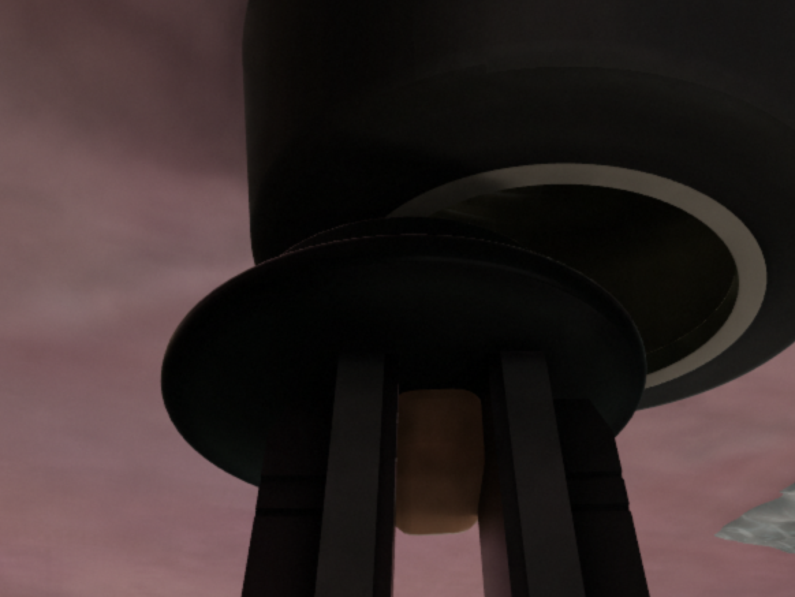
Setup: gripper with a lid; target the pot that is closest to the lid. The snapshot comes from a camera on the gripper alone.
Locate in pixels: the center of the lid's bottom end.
(408, 319)

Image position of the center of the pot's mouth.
(554, 303)

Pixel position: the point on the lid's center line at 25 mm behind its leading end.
(411, 490)

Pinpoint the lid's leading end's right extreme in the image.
(563, 312)

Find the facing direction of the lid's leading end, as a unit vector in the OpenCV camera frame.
[-0.07, -0.77, 0.64]

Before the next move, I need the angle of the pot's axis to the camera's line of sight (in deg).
56°

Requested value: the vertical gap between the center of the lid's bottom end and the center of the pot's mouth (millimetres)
4.8 mm

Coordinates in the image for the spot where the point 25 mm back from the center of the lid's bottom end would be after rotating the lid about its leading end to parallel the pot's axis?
(396, 495)

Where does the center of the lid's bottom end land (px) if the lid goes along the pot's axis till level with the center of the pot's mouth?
(410, 289)

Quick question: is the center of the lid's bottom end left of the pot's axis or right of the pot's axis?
Left

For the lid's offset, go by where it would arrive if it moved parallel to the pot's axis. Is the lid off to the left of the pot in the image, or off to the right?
It's off to the left.

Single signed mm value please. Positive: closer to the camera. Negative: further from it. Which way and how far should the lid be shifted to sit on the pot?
-2.9

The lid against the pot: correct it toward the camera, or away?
away

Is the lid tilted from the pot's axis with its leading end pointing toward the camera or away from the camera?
Away

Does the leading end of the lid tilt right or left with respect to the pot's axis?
Left

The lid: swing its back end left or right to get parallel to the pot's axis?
Left
